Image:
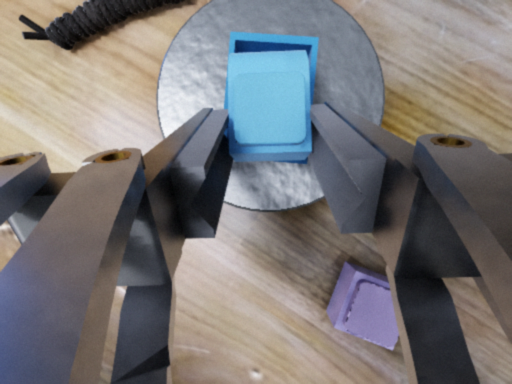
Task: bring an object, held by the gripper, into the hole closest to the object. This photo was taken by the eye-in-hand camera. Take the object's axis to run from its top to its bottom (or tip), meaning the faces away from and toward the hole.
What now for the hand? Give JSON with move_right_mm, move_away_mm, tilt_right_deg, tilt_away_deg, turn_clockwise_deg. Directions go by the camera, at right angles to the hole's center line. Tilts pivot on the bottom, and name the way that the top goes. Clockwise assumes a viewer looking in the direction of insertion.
{"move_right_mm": -0.1, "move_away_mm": 7.8, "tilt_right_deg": 0, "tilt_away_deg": -3, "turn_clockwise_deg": 6}
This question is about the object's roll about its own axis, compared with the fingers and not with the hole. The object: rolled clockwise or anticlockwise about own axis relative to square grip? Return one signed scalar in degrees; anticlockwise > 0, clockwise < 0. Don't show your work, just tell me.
-1
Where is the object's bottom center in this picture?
x=268, y=109
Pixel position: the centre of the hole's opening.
x=268, y=97
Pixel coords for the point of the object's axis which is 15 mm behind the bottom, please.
x=268, y=95
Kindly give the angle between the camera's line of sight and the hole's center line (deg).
19
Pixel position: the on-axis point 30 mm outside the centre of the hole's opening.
x=269, y=69
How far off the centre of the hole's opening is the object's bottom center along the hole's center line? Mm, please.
7.4 mm
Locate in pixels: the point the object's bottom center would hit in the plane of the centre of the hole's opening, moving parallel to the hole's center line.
x=268, y=113
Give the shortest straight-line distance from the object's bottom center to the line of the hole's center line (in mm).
7.8
